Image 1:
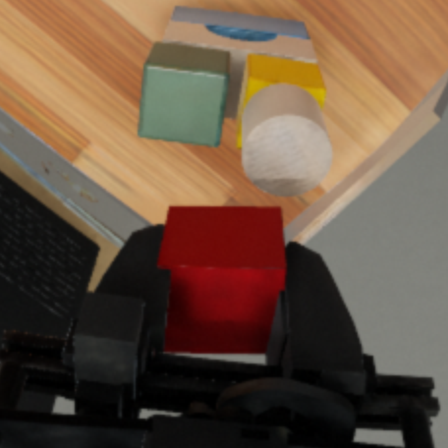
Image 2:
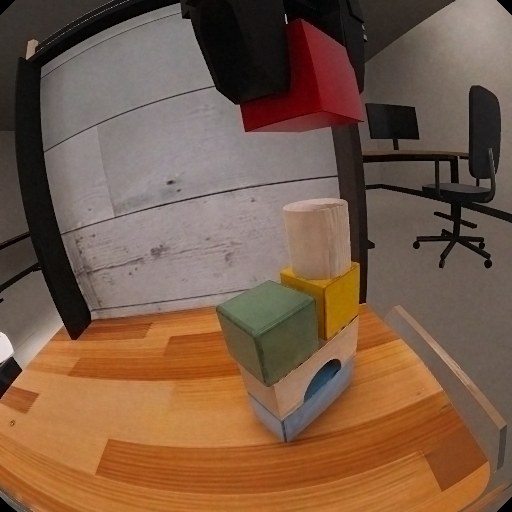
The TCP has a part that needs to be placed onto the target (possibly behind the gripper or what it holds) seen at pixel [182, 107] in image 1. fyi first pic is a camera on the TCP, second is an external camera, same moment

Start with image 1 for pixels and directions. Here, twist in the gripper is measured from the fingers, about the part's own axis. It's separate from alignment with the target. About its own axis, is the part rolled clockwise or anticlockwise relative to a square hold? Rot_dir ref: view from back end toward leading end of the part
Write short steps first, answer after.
Across its leading end, its midline runs from (171, 248) to (279, 249)
Square in the fingers, that would run from (171, 242) to (279, 255)
So it's rolled about 8° anticlockwise
Answer: anticlockwise
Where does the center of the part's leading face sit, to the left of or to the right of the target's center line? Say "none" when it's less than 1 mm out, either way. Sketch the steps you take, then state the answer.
Leading end at (225, 249), target at (182, 107)
Gap along the axis ≈ 61.7 mm
Pushed straight on, it lands at (228, 153)
Its miss has a component of 51.1 px to the right
Scale that way ≈ 2.8 px/mm
Offset = 51.1 / 2.8 = 18.2 mm
Answer: right
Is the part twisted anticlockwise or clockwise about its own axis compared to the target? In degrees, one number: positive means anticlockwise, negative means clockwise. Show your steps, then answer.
Across its leading end, its midline runs from (171, 248) to (279, 249)
Matched to the target, that would run from (171, 242) to (279, 255)
So it's rolled about 8° anticlockwise
Answer: 8
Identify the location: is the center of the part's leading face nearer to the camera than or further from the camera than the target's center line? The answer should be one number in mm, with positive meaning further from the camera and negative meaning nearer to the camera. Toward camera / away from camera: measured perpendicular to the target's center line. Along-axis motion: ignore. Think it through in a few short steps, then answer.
Image 1: leading end at (225, 249), target at (182, 107)
Image 2: leading end at (308, 124), target at (263, 301)
Let g be the gap along the axis, d the offset away from image 1's camera, and s the offset to the right in image 1
s ≈ 18.2 mm
In image 1 it looks 36.6 mm out along the axis: 0.38 g + 0.92 d - 0.09 s = 36.6
In image 2 it looks 51.6 mm out along the axis: 0.86 g - 0.42 d + 0.29 s = 51.6
Solving: g = 61.7 mm, d = 16.1 mm
Answer: 16.1
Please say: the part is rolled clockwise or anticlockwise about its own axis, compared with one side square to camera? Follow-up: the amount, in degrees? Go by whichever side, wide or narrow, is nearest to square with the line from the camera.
anticlockwise, 3 degrees
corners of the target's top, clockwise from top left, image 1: (143, 63), (230, 74), (219, 149), (136, 138)
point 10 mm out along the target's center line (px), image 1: (179, 118)
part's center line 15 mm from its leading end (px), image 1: (223, 280)
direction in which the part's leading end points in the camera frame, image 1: [0.00, -0.46, 0.89]
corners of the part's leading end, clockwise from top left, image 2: (244, 132), (322, 110), (364, 121), (299, 132)
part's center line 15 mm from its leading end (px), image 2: (300, 82)
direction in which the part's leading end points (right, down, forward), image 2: [0.17, 0.92, 0.35]
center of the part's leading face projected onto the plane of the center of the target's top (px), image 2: (325, 292)
